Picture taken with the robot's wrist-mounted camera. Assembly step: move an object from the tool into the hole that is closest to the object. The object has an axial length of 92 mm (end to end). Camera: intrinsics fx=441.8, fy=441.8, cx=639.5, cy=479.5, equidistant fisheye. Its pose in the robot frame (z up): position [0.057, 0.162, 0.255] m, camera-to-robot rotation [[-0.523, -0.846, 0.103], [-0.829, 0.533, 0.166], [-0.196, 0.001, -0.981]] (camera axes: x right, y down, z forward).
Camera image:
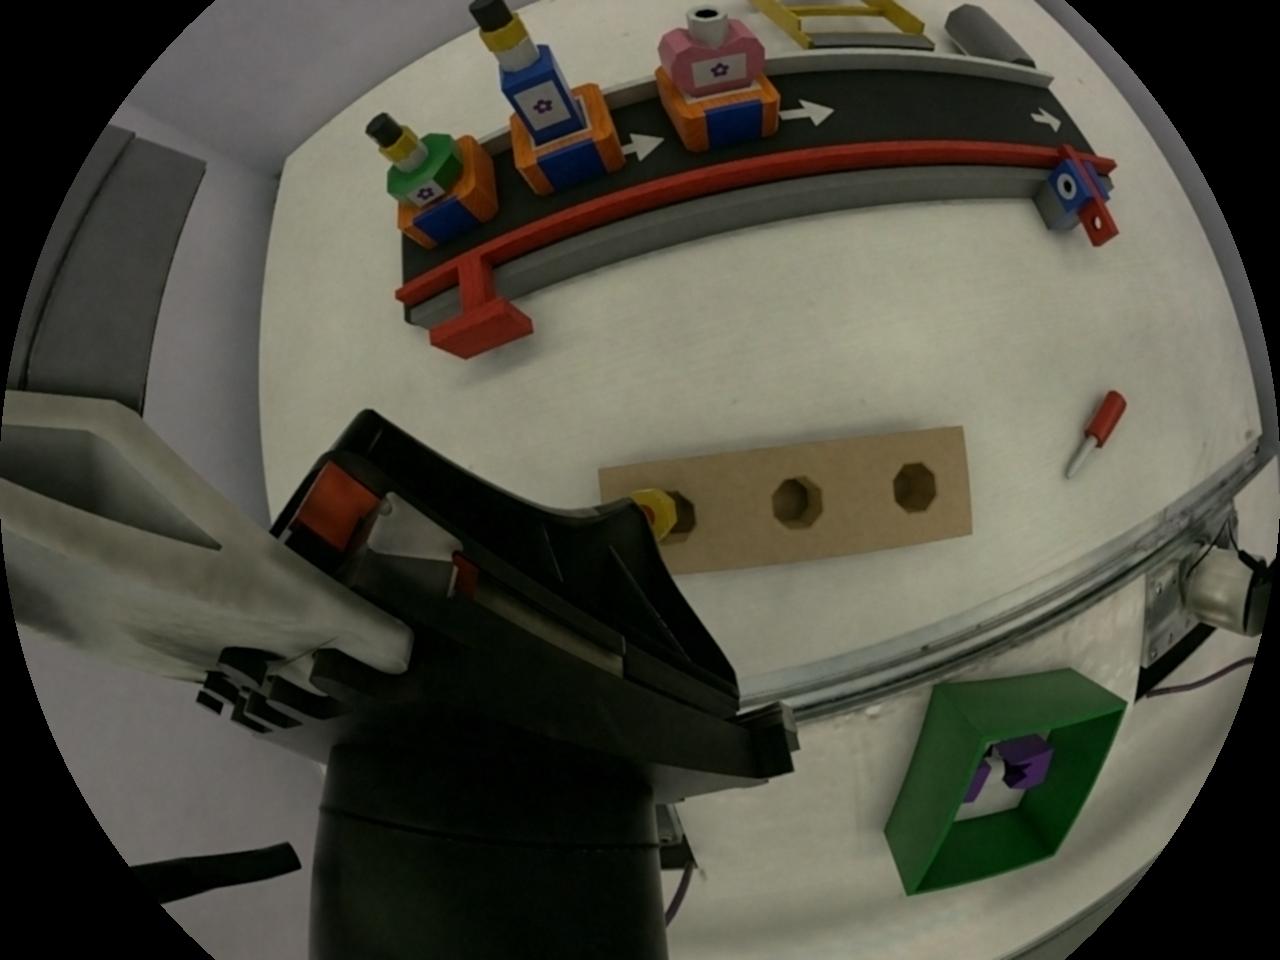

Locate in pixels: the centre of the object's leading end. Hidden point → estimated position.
[664, 508]
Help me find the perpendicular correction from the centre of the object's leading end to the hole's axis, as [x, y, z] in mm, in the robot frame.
[-5.3, 1.1, 0.0]
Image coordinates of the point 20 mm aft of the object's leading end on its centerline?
[650, 514]
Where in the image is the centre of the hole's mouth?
[669, 518]
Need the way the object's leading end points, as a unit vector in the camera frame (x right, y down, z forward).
[0.35, -0.07, 0.93]
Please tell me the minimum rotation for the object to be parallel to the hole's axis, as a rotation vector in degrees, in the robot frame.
[10, -2, 0]
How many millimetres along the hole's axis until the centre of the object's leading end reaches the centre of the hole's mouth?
Can't tell exactly from nearly end-on: about 0 to 13 mm. A side view would help.
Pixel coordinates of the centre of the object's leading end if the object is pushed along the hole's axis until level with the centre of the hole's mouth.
[665, 507]
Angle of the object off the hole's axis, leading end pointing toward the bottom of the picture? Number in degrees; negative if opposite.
-4
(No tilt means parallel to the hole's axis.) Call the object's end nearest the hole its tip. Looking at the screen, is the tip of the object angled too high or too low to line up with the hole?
Too high
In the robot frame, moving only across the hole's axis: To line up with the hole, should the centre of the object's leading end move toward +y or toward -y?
+y
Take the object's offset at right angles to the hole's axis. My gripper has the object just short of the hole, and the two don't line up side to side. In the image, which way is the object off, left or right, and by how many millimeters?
Left, 1.9 mm
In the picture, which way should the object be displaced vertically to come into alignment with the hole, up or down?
Down
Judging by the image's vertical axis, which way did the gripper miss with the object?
Up
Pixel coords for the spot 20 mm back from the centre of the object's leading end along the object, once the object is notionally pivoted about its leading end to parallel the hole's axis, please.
[658, 511]
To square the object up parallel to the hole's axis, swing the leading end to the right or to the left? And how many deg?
Left, 10 degrees
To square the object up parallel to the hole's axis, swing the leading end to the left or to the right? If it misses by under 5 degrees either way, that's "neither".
Left
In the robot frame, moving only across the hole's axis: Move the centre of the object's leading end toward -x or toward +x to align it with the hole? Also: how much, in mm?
-x, 5.3 mm
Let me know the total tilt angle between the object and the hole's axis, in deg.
10 degrees
